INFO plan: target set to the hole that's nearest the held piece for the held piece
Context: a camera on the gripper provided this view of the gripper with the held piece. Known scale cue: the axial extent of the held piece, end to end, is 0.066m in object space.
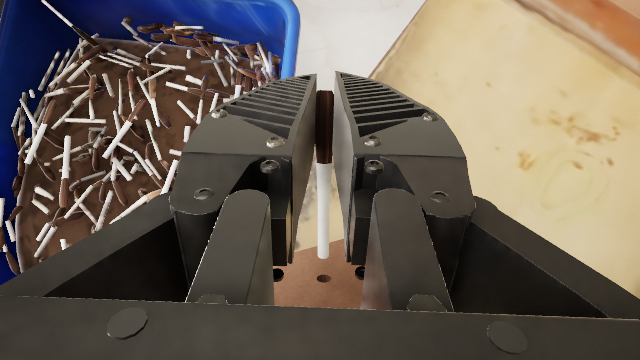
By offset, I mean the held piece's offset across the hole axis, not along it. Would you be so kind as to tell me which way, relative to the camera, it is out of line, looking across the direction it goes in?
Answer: Toward the camera
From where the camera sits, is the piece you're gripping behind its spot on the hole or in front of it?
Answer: In front
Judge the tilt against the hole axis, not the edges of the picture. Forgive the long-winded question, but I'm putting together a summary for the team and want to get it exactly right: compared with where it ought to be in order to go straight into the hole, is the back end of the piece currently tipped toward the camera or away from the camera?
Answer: Toward
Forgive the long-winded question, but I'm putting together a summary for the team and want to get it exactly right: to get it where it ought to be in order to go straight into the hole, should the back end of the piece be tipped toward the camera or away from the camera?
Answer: Away
